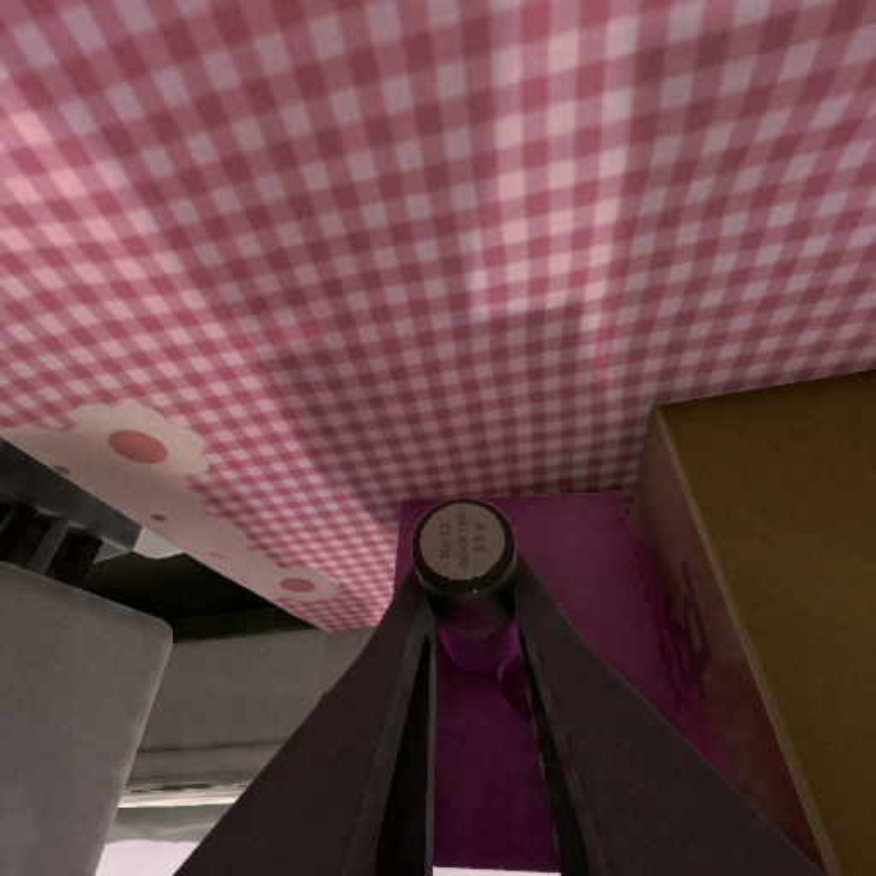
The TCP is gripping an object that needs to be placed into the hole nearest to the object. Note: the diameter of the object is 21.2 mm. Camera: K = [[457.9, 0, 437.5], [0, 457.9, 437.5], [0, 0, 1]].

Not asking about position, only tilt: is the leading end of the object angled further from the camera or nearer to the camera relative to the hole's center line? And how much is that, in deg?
nearer, 1.3 deg
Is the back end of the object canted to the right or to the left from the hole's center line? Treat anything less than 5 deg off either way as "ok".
ok
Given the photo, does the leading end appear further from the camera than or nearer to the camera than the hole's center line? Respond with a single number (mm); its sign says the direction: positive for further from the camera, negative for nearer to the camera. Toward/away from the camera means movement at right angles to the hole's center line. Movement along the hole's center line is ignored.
7.9
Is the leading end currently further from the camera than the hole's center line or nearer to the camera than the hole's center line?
further
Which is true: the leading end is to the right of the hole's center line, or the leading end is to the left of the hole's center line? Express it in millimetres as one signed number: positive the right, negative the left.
-18.6
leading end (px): [479, 631]
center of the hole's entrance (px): [546, 670]
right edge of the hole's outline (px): [596, 676]
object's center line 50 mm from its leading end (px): [463, 547]
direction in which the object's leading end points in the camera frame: [0.13, 0.66, 0.74]
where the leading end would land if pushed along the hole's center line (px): [479, 633]
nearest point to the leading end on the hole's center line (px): [546, 669]
